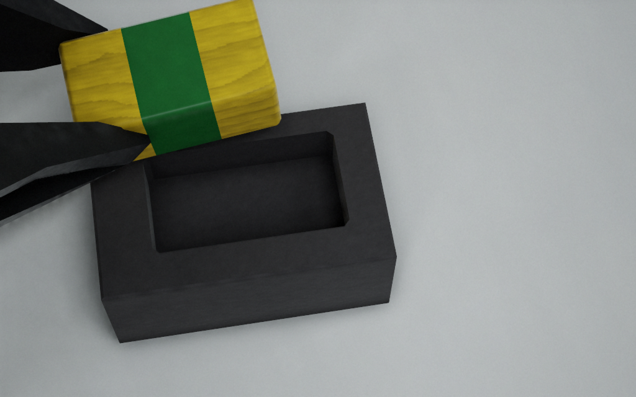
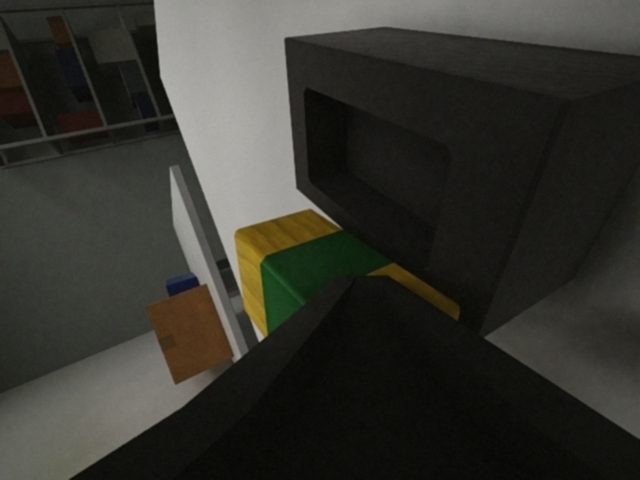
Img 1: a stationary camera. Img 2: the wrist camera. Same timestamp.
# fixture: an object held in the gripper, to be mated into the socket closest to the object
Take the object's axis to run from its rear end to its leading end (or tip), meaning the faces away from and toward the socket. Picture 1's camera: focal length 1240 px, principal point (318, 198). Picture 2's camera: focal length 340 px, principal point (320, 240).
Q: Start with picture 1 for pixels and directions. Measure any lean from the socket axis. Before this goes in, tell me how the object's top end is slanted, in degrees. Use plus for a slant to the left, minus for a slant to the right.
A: +3.3°
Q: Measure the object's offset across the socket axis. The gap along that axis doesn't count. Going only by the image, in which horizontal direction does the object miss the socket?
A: Leftward
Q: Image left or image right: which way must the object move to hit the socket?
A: Image right
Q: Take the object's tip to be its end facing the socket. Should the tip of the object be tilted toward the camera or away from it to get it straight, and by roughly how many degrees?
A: Toward the camera, 5.3°
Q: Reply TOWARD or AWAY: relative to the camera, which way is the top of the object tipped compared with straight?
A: TOWARD
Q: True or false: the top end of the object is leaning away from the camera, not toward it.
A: False
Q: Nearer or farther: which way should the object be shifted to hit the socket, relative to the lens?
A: Nearer
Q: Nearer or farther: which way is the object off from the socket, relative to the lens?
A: Farther
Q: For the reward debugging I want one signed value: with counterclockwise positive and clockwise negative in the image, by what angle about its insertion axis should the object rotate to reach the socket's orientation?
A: -5.2°
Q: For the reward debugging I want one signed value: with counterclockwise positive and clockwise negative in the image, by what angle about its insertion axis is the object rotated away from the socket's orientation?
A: 5.2°
